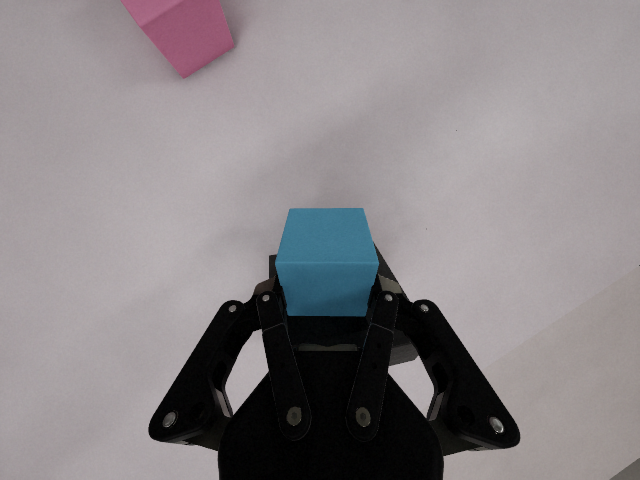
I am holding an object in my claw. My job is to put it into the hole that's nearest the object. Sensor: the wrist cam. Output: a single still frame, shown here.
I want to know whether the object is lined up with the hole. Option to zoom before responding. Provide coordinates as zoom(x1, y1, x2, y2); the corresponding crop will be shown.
zoom(240, 200, 450, 410)
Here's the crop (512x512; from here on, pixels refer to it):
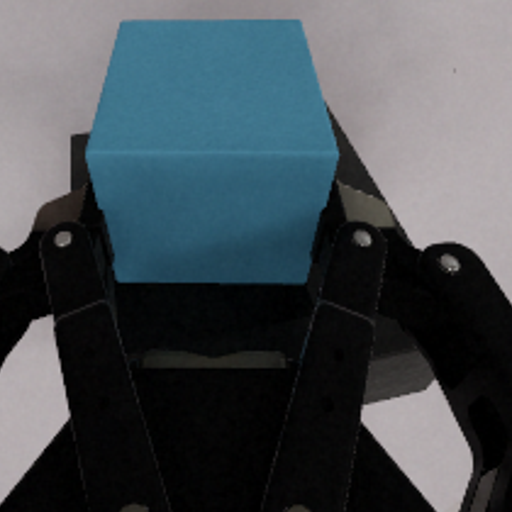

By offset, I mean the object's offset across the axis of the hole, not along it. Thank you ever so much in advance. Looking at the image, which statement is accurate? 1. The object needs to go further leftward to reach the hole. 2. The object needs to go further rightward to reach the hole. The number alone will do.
1

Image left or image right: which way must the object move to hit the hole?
Image left

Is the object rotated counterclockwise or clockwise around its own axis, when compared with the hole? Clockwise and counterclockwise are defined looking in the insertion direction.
Clockwise

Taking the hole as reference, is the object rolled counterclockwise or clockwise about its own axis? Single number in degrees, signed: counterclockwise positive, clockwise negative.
-12.4

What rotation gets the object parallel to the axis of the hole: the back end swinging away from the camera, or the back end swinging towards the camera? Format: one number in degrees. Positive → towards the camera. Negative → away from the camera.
0.5

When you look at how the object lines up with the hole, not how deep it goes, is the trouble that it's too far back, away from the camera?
Yes

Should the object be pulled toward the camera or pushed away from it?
pulled
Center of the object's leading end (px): (210, 205)
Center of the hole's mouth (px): (197, 243)
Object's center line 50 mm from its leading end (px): (210, 101)
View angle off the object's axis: 36.7°
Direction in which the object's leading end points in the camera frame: [0.02, 0.76, 0.65]
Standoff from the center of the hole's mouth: 5.6 mm
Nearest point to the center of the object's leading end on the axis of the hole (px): (197, 234)
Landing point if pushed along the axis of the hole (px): (210, 214)
